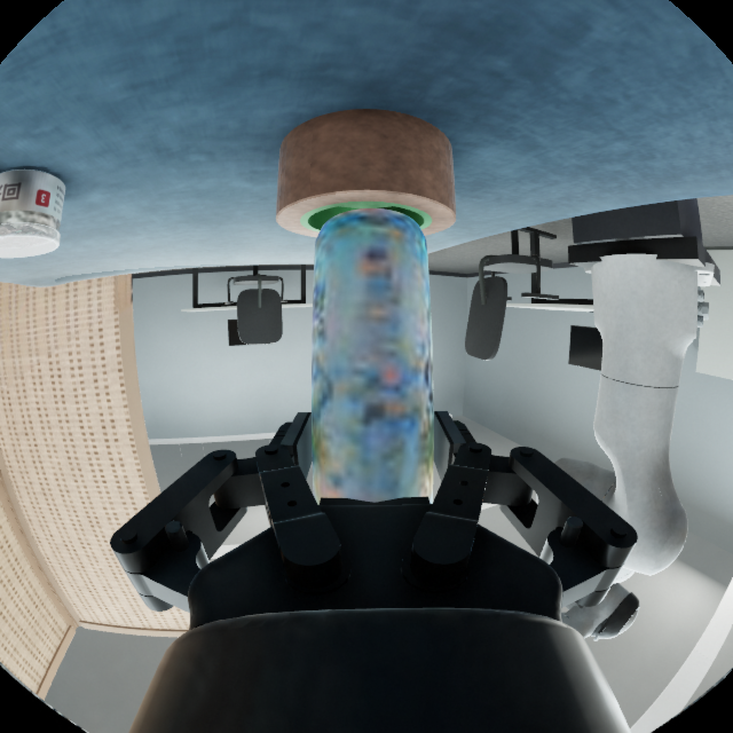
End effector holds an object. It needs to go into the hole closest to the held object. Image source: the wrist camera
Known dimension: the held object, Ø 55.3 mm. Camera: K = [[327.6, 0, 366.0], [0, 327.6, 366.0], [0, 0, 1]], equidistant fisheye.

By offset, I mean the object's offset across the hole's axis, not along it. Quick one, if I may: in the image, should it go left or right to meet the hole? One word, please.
left

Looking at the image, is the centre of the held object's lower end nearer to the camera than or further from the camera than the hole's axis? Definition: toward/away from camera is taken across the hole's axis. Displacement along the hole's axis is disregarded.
nearer

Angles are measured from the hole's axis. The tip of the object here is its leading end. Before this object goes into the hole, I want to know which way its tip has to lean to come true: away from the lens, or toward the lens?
Toward the lens

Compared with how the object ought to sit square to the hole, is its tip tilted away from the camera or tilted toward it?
Away from the camera

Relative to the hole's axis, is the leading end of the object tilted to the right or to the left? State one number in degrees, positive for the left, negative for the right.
0

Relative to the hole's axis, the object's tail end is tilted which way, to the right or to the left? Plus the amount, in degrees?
0°
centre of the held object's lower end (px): [370, 233]
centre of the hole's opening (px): [366, 222]
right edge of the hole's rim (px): [423, 223]
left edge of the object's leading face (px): [320, 235]
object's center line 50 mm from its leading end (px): [371, 329]
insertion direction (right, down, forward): [0.00, -0.99, -0.17]
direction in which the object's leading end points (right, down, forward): [-0.01, -1.00, 0.09]
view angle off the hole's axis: 74°
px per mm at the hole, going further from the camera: 0.5
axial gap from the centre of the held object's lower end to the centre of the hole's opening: 8.3 mm
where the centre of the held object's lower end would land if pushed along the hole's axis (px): [370, 218]
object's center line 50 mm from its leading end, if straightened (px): [370, 331]
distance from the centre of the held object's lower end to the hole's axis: 7.6 mm
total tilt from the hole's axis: 15°
